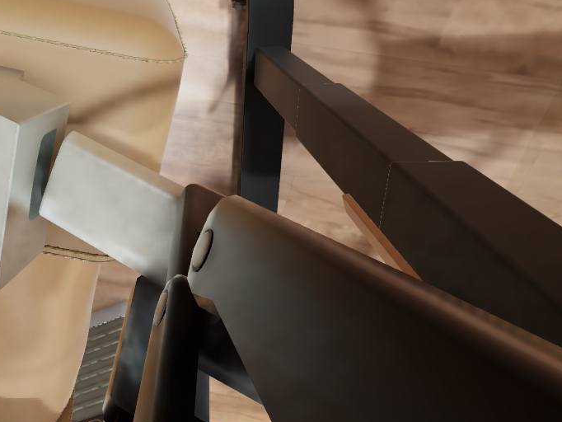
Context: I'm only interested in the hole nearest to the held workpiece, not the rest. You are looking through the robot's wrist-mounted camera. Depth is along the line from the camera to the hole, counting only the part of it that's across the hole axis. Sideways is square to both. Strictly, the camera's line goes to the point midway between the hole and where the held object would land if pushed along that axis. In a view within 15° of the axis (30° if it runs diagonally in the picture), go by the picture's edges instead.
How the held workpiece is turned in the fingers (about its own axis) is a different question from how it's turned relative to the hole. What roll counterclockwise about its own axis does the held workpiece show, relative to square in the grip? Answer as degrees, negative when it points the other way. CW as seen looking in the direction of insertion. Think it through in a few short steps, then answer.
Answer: Across its leading end, its midline runs from (39, 210) to (66, 134)
Square in the fingers, that would run from (38, 212) to (68, 132)
So it's rolled about 4° counterclockwise
Answer: 4

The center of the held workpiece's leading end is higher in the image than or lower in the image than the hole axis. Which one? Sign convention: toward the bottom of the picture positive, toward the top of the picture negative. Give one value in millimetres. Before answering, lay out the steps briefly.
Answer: Leading end at (52, 174), hole at (41, 177)
Gap along the axis ≈ 3.0 mm
Pushed straight in, it lands at (44, 169)
Its miss has a component of 7.9 px toward the top of the picture
Scale that way ≈ 3.41 px/mm
Offset = 7.9 / 3.41 = 2.3 mm
Answer: -2.3

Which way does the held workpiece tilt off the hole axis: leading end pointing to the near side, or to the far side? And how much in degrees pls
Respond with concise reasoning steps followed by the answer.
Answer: If it were straight, the held workpiece would be seen about 65° from end-on
It's seen about 79° from end-on
Its tail end leans 79 - 65 = 14° to the far side, so its leading end points to the near side
Answer: near side, 14°

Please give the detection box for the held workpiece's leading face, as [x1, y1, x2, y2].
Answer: [37, 129, 71, 213]

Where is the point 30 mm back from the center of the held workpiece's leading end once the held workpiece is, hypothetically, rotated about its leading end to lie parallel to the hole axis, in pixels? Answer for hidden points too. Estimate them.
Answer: (142, 222)

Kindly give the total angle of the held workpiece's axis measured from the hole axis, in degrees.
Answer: 15°
